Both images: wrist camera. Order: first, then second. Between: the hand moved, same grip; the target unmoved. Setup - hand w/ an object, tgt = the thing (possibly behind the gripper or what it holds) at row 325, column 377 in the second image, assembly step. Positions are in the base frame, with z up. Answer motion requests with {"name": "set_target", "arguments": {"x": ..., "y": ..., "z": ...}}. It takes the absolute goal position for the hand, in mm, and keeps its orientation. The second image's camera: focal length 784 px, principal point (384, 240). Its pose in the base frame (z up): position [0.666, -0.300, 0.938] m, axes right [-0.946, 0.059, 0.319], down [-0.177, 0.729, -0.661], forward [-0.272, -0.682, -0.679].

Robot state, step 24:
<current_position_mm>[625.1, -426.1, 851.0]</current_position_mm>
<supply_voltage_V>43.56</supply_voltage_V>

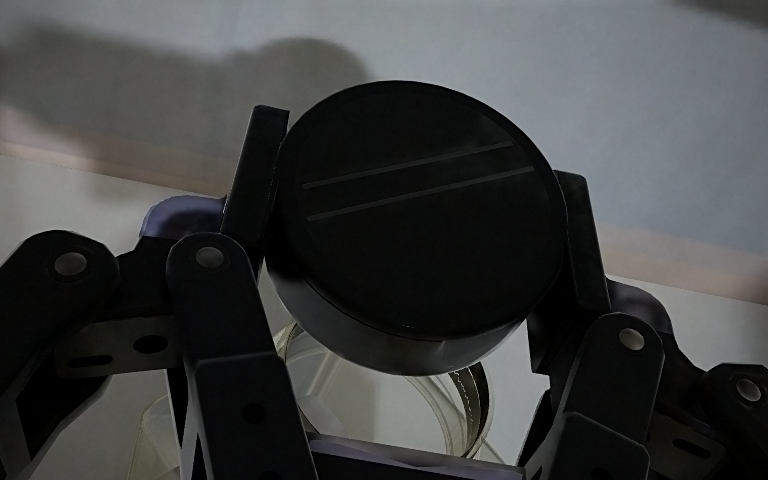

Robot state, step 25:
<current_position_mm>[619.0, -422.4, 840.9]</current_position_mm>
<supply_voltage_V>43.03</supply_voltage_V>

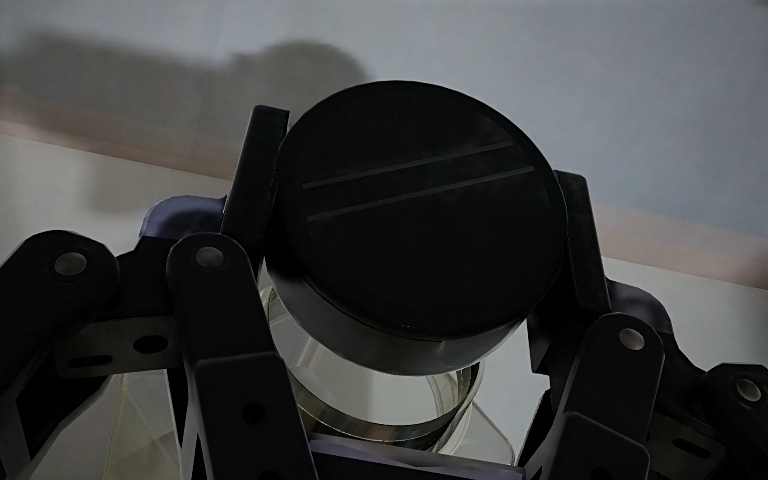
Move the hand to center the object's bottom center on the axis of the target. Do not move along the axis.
{"name": "set_target", "arguments": {"x": 618.9, "y": -415.3, "z": 840.9}}
